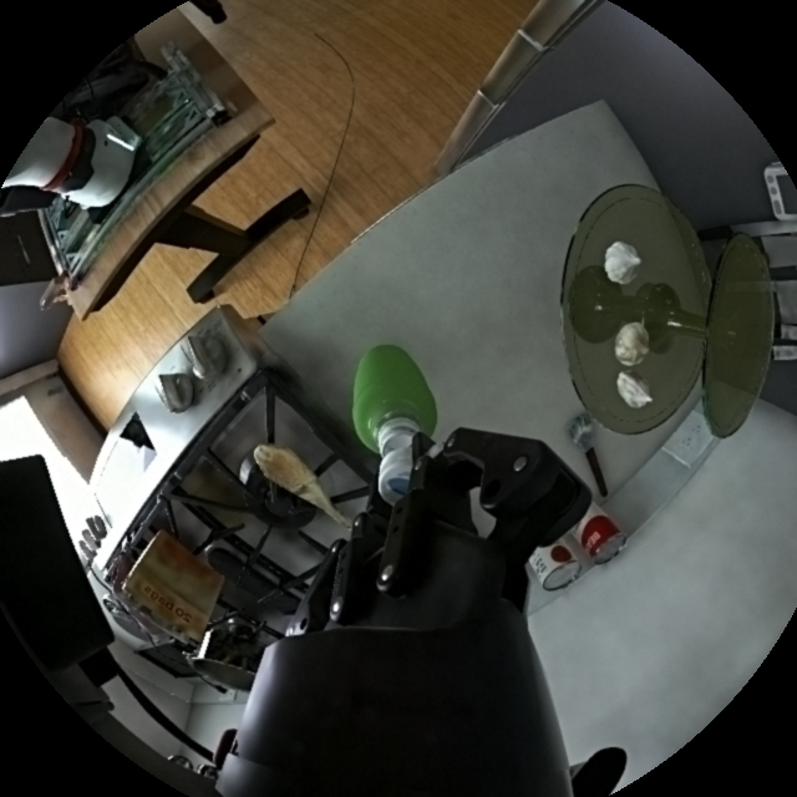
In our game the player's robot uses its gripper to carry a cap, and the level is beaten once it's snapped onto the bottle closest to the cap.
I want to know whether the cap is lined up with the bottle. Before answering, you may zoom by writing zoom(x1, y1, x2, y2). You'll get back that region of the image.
zoom(330, 380, 460, 510)
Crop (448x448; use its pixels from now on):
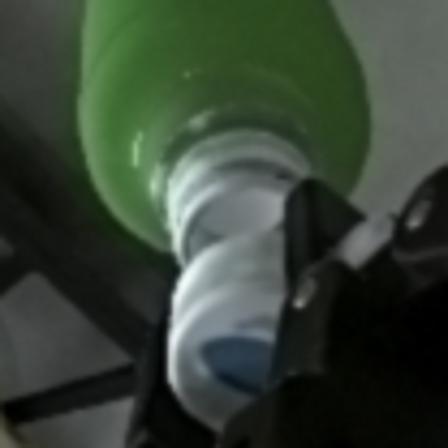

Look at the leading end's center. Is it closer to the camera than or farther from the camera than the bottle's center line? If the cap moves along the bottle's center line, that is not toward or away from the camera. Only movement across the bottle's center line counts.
Farther

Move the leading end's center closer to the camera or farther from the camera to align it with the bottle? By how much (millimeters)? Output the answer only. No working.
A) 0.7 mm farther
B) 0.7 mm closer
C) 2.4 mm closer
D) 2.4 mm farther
C
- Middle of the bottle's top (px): (251, 246)
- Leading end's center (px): (265, 311)
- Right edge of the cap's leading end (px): (356, 295)
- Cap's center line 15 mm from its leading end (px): (265, 363)
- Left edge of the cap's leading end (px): (175, 325)
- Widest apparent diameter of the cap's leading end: 185 px
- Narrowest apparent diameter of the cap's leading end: 153 px
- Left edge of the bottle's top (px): (179, 262)
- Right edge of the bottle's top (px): (323, 230)
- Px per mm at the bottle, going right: 5.7
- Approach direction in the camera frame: [-0.09, -0.32, 0.94]
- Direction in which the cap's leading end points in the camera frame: [0.02, -0.32, 0.95]
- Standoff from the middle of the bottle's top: 17.9 mm
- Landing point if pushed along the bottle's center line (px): (253, 258)
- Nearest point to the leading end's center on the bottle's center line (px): (263, 299)
